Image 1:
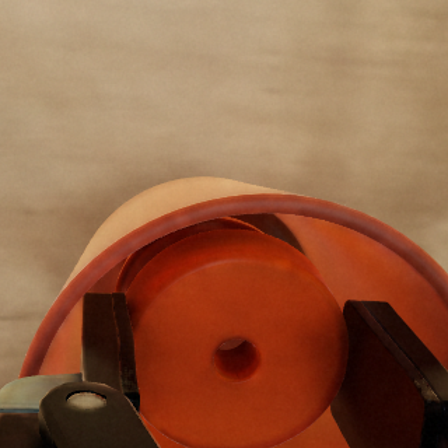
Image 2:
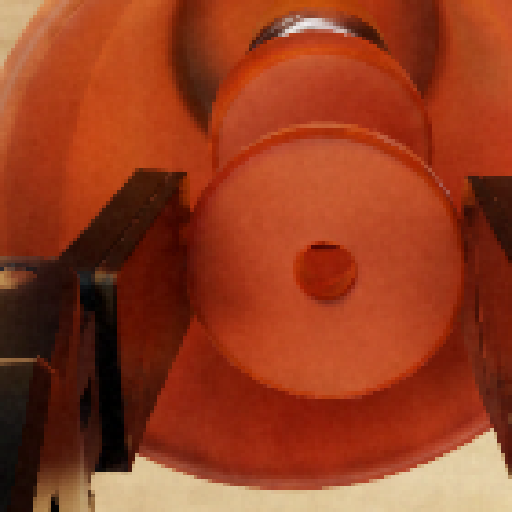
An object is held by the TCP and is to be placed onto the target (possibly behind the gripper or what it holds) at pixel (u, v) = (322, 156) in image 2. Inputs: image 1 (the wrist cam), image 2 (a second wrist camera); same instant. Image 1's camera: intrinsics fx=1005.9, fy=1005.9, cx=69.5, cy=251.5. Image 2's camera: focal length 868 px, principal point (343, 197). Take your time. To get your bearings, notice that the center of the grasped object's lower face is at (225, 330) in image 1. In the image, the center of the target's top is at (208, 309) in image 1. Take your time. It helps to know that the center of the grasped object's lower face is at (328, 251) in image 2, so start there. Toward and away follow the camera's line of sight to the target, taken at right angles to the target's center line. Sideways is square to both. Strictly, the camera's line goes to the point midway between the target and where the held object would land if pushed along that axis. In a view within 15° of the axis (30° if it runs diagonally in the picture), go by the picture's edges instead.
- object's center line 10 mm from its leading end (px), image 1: (235, 357)
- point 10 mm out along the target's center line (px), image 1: (214, 324)
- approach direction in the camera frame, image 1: [0.03, -0.24, 0.97]
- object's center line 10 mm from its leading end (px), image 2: (327, 277)
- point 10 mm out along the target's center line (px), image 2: (324, 178)
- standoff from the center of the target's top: 27 mm
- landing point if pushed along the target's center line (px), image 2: (323, 180)
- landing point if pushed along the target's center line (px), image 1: (209, 287)

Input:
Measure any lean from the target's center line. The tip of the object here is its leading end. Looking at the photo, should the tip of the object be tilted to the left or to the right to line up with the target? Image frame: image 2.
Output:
To the left.

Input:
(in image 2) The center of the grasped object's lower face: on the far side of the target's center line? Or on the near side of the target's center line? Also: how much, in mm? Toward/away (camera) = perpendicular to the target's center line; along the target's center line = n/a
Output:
far side, 4 mm

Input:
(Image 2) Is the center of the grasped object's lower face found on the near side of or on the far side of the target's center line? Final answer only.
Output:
far side

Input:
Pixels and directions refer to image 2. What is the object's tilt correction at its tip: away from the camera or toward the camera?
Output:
The tip needs 7° toward the camera.

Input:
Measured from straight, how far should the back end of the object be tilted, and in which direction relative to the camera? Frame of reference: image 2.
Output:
7°, away from the camera

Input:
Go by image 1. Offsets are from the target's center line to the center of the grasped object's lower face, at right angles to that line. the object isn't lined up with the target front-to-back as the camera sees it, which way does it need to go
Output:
back, away from the camera
